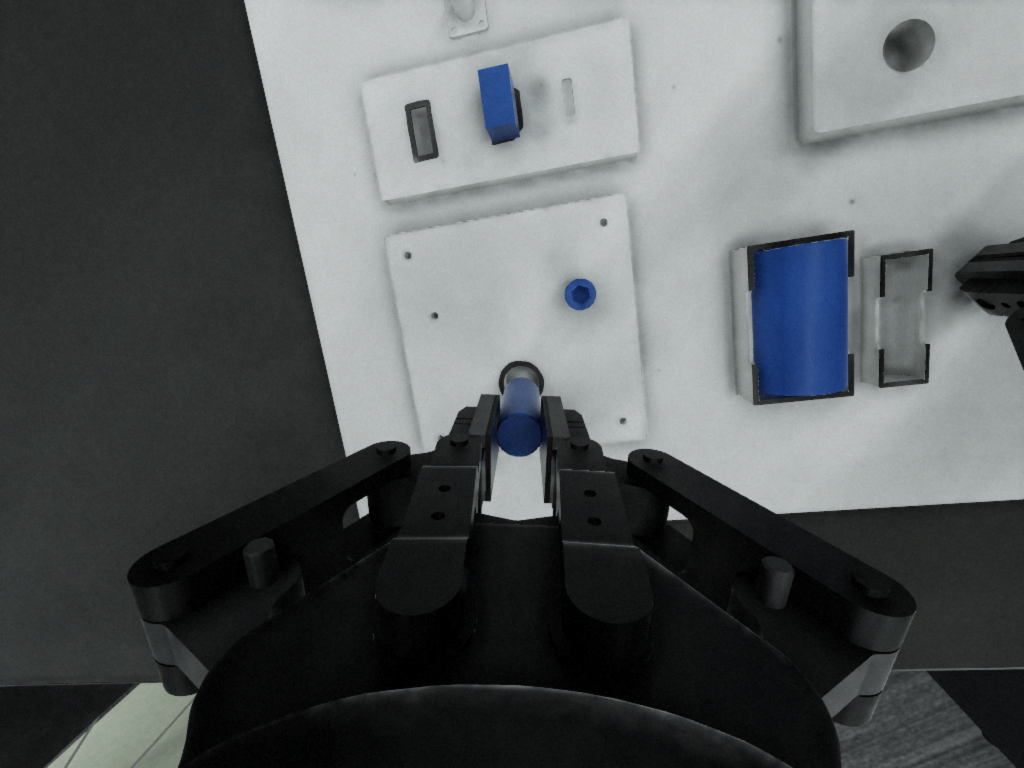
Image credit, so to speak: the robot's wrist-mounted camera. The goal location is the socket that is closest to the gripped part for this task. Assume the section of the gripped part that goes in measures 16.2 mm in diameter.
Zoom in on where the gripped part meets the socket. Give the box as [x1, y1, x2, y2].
[440, 340, 560, 460]
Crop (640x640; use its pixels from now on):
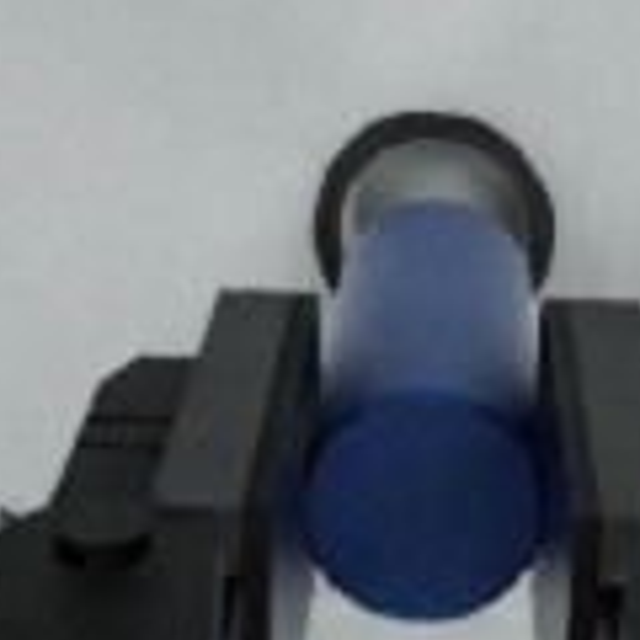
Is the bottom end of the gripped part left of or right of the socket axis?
Right
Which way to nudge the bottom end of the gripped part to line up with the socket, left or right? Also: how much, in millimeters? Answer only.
1.6 mm left
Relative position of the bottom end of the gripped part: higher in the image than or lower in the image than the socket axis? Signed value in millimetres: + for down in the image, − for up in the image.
2.4
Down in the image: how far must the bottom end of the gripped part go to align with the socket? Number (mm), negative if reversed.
-2.4
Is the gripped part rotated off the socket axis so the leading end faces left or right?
Left
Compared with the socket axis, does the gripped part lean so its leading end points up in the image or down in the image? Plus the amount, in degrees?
2.8 deg up
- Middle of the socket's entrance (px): (434, 232)
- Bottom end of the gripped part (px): (435, 290)
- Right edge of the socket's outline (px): (529, 235)
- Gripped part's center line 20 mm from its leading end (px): (430, 362)
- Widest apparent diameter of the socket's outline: 191 px
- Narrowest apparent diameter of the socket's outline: 184 px
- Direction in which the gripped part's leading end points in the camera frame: [0.04, -0.25, 0.97]
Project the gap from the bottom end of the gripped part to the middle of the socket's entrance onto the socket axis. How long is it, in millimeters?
Hard to tell from nearly end-on: probably 3 to 25 mm. A look from the side would help.
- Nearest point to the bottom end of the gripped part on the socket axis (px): (416, 262)
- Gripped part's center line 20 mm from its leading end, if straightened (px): (405, 350)
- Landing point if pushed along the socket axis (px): (451, 259)
